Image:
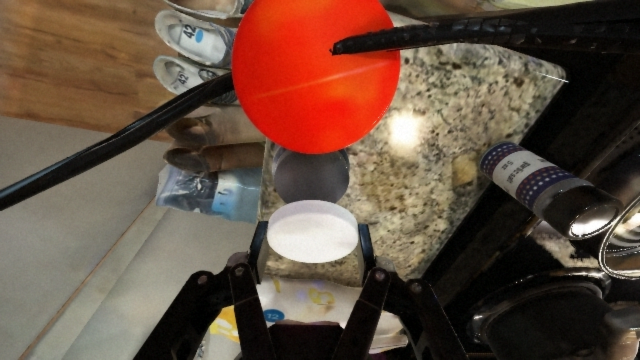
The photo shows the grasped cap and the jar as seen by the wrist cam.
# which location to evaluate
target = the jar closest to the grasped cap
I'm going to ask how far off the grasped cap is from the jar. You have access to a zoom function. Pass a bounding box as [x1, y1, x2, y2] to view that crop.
[260, 100, 470, 310]
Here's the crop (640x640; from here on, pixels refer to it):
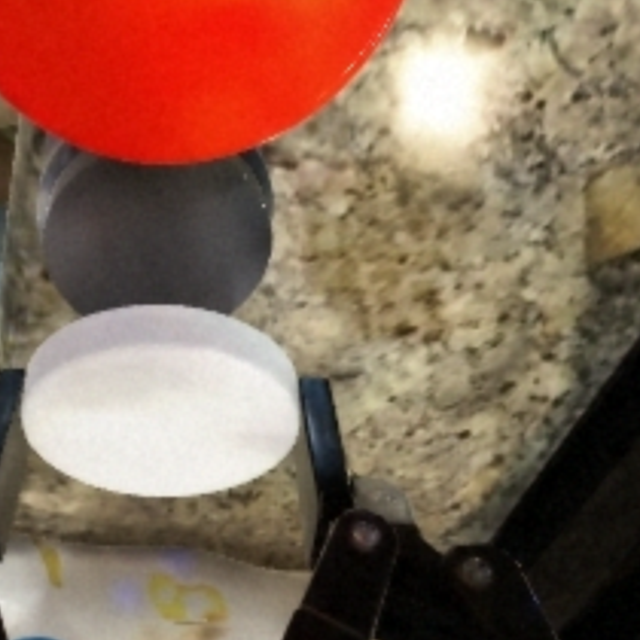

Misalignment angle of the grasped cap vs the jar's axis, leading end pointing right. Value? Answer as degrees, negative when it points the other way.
6.4

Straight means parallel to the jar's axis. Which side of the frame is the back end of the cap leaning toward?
Left

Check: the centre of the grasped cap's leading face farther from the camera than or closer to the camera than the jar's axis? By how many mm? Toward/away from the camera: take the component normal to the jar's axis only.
farther, 25.6 mm

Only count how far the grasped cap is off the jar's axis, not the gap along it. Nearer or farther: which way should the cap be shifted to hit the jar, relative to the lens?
Nearer

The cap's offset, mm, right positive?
-2.5 mm

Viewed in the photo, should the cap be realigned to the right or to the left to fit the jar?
Right

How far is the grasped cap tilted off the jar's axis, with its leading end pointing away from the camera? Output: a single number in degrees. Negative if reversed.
-11.3

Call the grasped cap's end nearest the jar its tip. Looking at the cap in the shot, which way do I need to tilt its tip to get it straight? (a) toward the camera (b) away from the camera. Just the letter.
b
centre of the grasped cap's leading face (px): (161, 391)
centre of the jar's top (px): (159, 250)
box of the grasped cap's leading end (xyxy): [27, 303, 296, 458]
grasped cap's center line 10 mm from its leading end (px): (160, 427)
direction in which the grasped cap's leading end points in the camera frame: [0.02, -0.71, 0.71]
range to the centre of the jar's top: 17.8 cm
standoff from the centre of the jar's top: 23.3 mm
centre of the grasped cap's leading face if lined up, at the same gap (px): (165, 308)
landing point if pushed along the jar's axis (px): (156, 329)
